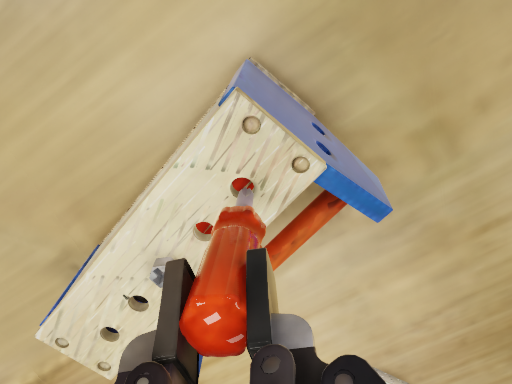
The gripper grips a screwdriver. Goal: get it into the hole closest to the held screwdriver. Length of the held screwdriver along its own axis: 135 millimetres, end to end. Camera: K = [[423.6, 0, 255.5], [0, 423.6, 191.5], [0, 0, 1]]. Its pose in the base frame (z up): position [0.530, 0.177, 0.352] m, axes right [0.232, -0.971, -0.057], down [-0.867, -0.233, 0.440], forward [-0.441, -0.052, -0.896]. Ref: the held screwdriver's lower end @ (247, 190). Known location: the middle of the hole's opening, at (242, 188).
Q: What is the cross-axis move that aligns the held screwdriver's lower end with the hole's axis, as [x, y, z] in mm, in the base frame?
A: [-0.3, 3.1, 0.0]
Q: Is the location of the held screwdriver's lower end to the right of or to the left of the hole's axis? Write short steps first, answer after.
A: Leading end at (247, 190), hole at (242, 188)
Gap along the axis ≈ 2.1 mm
Pushed straight in, it lands at (247, 189)
Its miss has a component of 5.1 px to the right
Scale that way ≈ 1.64 px/mm
Offset = 5.1 / 1.64 = 3.1 mm
Answer: right
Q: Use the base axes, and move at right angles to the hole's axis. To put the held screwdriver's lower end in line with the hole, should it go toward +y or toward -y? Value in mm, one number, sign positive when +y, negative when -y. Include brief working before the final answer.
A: Move to the right ≈ -3.1 mm, along [0.06, -1.00, 0.00]
Move further from the camera ≈ 0.1 mm, along [-1.00, -0.06, 0.00]
y: -3.1 × -1.0 + 0.1 × -0.06 = 3.1 mm
Answer: 3.1
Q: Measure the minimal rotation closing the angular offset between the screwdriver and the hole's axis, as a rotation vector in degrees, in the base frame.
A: [1, -7, 0]
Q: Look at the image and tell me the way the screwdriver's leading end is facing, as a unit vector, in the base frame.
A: [-0.12, -0.02, -0.99]
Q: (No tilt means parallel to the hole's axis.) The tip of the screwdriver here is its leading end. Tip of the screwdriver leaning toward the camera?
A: No
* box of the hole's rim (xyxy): [230, 177, 254, 199]
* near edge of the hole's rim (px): (244, 177)
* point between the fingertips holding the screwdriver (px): (223, 271)
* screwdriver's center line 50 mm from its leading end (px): (240, 223)
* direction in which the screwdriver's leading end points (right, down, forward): [0.04, -0.32, 0.94]
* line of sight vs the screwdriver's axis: 19°
